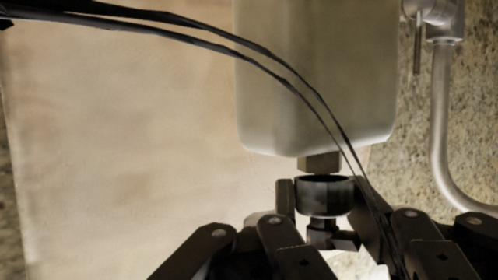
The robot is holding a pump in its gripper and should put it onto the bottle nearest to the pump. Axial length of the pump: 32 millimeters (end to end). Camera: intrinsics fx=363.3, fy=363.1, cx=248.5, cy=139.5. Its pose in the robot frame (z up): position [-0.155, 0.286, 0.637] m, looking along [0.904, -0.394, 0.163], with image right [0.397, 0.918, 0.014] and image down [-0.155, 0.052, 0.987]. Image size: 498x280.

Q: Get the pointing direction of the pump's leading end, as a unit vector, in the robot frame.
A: [0.09, -0.02, -1.00]

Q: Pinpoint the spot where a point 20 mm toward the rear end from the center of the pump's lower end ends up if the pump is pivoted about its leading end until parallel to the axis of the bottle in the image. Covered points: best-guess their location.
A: (322, 220)

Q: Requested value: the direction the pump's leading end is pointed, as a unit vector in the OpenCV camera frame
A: [0.00, -1.00, -0.08]

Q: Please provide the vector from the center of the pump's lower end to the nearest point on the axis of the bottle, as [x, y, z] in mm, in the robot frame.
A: [5.0, -2.9, 0.0]

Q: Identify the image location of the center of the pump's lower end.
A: (323, 176)

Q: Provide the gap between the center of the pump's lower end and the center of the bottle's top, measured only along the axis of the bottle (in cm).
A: 0.21

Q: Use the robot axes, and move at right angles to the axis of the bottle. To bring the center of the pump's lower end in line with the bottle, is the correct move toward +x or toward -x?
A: +x

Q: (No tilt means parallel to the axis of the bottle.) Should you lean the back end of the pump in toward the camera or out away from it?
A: away

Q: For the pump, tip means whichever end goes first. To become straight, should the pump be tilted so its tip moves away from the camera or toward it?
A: It should be tilted so its tip moves toward the camera.

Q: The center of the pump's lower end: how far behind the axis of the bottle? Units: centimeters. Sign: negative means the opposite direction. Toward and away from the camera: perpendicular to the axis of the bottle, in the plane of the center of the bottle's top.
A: -0.55

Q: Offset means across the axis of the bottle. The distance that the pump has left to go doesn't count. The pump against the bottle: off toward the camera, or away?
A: toward the camera

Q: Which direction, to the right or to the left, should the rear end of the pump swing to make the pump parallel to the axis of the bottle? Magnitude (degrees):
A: 0 degrees

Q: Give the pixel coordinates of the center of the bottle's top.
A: (319, 168)

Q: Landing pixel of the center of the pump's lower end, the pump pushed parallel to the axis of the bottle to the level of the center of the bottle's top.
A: (323, 172)

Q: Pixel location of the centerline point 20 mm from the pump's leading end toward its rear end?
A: (322, 222)

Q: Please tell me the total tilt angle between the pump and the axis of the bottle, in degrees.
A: 5
